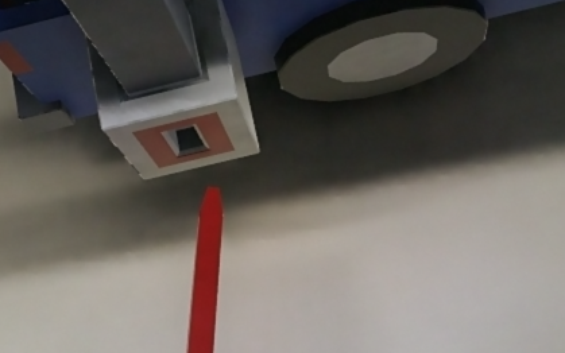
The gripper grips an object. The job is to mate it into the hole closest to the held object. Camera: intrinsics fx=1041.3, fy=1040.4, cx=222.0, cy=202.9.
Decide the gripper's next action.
Swing the object's back end 14 degrees right and 14 degrees farther from the camera, pivoting on its leading end. Turn it 14 degrees counterclockwise, as seen from its back end. Shift the object 2.7 mm left and 7.4 mm closer to the camera. Then guide it straight in.

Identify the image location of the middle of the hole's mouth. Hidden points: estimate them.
(185, 140)

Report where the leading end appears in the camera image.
(212, 194)

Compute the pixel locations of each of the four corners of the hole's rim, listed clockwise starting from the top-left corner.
(163, 132), (193, 125), (206, 148), (178, 155)

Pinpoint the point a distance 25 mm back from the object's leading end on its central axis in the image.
(200, 329)

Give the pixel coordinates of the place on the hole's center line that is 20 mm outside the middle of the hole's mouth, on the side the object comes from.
(207, 254)

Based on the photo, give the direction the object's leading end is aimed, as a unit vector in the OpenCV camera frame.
[0.07, -0.88, 0.48]

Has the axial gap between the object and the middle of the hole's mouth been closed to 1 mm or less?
No

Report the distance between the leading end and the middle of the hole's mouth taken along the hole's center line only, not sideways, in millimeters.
8.1 mm

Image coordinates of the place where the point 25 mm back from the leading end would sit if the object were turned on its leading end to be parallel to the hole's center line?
(239, 336)

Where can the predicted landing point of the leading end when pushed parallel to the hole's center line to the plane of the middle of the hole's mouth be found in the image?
(203, 151)
